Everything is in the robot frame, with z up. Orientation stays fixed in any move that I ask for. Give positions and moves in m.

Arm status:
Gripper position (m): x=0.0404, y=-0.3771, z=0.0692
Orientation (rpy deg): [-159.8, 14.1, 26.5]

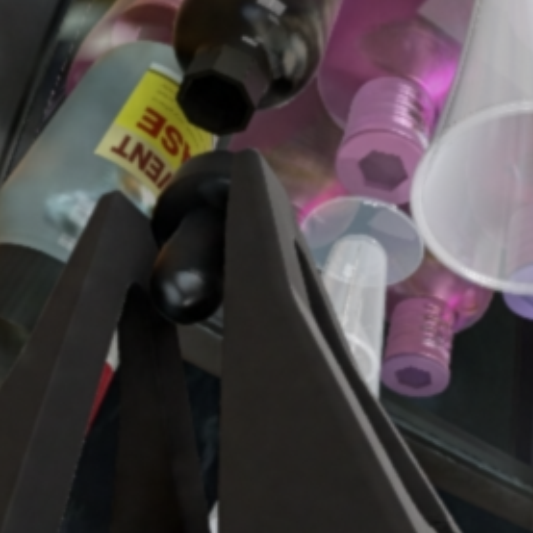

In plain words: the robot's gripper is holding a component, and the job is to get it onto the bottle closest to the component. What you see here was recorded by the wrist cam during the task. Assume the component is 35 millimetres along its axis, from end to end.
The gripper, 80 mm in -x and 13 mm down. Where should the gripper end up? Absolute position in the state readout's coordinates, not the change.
x=-0.0396, y=-0.3771, z=0.0562
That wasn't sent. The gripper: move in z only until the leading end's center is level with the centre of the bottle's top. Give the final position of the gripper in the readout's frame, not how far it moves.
x=0.0404, y=-0.3771, z=0.0468
